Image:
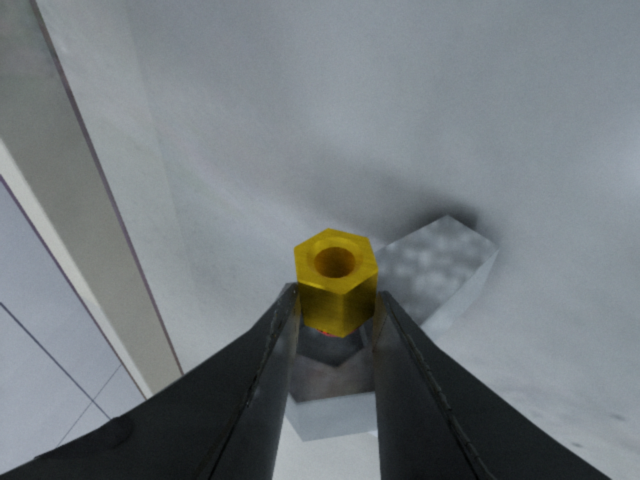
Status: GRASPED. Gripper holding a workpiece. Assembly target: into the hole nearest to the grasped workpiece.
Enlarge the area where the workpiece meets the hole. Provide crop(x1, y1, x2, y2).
crop(230, 220, 420, 410)
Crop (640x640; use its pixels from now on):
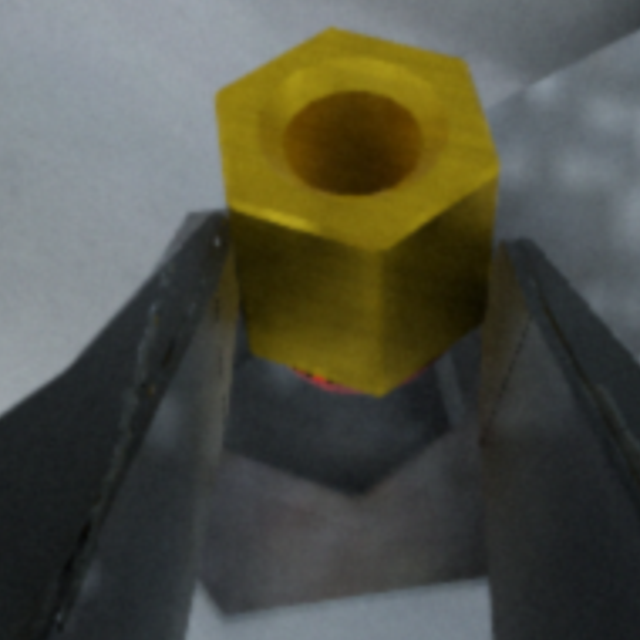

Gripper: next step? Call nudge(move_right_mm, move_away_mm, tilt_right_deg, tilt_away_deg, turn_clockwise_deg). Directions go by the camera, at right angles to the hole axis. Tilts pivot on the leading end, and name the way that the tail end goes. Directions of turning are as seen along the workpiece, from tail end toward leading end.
nudge(-2.4, -1.9, 1, 1, 0)

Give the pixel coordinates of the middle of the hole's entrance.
(334, 370)

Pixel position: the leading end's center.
(358, 312)

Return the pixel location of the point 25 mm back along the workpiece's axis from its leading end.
(352, 141)

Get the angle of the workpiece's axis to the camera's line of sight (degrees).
33.8 degrees

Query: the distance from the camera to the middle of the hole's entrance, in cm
12.8 cm

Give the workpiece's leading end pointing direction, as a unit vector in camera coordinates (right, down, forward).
[0.05, 0.71, 0.71]

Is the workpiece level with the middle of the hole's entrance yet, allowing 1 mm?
No

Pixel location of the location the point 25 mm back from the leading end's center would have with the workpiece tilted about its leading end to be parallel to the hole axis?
(358, 138)

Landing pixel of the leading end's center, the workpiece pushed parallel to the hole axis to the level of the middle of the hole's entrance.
(358, 354)

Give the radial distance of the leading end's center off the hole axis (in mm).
3.1 mm
